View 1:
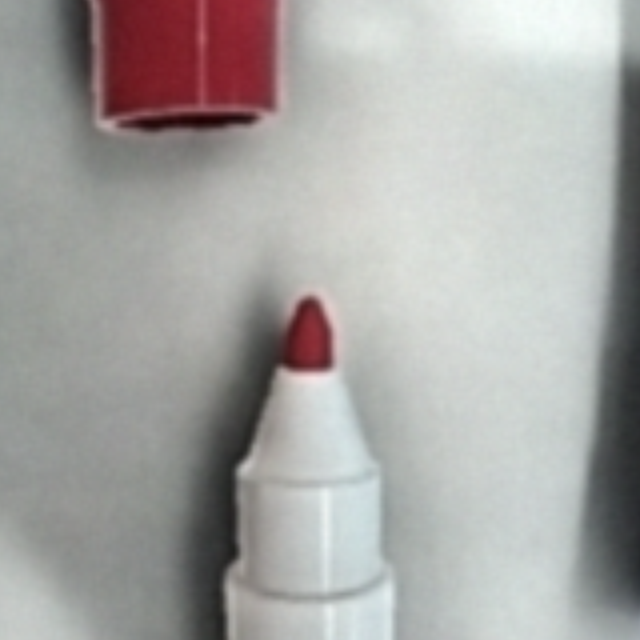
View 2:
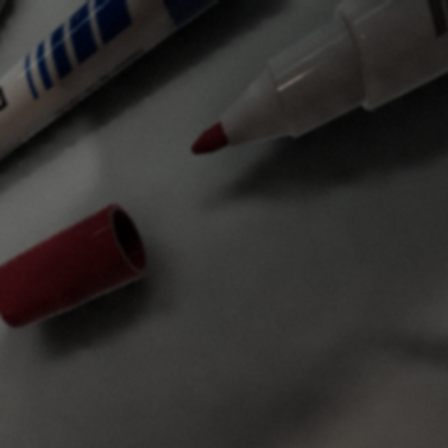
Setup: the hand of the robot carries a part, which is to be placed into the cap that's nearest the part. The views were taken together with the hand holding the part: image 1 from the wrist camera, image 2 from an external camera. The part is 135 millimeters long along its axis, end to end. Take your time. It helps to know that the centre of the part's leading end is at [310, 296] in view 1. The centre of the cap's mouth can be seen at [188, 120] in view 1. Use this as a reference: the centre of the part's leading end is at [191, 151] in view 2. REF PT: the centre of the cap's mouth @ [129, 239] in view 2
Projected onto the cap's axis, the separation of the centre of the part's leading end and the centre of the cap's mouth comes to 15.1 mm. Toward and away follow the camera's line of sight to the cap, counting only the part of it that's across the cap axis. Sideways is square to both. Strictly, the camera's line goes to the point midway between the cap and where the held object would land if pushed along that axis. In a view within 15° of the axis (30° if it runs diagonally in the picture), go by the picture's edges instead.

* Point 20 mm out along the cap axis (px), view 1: [195, 356]
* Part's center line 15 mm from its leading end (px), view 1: [308, 474]
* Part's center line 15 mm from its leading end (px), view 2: [285, 98]
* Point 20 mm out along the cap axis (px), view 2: [238, 187]
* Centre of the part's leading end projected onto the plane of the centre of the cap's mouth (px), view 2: [117, 193]
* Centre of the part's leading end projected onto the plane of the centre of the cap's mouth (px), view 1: [308, 112]
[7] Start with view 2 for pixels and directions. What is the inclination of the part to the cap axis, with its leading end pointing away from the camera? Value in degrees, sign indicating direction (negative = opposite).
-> 3
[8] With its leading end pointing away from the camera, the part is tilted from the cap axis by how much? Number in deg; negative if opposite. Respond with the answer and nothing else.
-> 3
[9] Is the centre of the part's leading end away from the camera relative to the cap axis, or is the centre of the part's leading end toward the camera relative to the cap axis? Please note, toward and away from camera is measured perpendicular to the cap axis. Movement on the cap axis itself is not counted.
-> Away
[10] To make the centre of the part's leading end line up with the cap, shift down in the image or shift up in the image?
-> Down
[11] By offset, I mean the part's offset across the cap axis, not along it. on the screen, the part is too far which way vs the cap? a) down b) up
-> b
